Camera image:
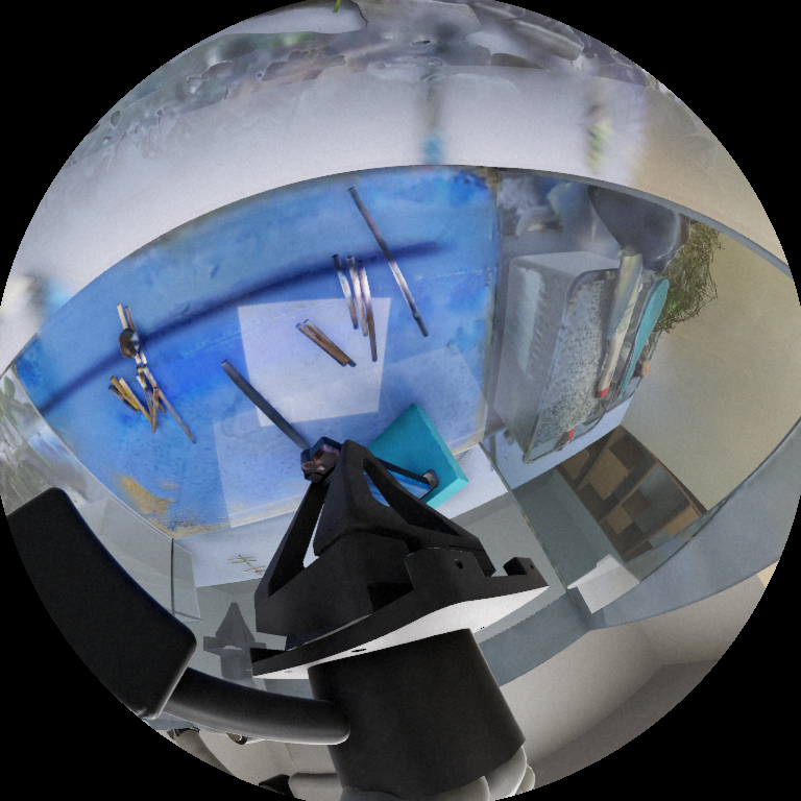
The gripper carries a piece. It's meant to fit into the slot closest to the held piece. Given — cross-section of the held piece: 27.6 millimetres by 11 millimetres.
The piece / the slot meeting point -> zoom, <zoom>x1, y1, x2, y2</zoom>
<zoom>260, 400, 450, 590</zoom>
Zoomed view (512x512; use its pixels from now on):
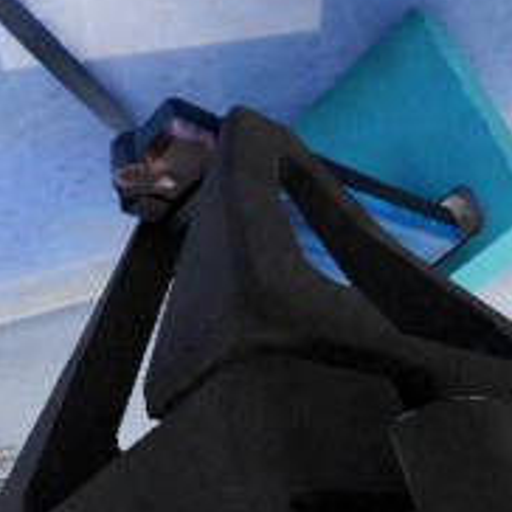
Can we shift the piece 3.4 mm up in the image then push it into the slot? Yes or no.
No. Tilt the piece's tail end 3.0° towards the camera, pivoting on its leading end. Then make that move, and slide it straight in.
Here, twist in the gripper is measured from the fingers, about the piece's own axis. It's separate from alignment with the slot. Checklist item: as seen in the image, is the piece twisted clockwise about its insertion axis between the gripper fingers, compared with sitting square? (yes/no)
Yes
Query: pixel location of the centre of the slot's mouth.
(427,241)
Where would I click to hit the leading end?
(423,253)
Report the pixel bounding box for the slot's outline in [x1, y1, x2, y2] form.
[380, 189, 478, 290]
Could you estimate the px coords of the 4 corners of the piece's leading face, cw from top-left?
(380,267), (453,206), (469,238), (393,298)
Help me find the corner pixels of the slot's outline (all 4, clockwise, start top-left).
(380,253), (458,189), (478,226), (396,290)
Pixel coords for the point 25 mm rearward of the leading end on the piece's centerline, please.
(354,231)
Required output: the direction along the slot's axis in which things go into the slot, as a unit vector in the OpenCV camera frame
[0.64, 0.41, 0.65]
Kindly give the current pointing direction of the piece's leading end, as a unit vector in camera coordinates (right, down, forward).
[0.67, 0.43, 0.61]
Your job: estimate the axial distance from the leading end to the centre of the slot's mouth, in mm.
0.8
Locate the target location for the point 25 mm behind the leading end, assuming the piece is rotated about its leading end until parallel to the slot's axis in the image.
(357,235)
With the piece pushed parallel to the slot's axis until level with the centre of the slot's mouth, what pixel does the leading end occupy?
(424,254)
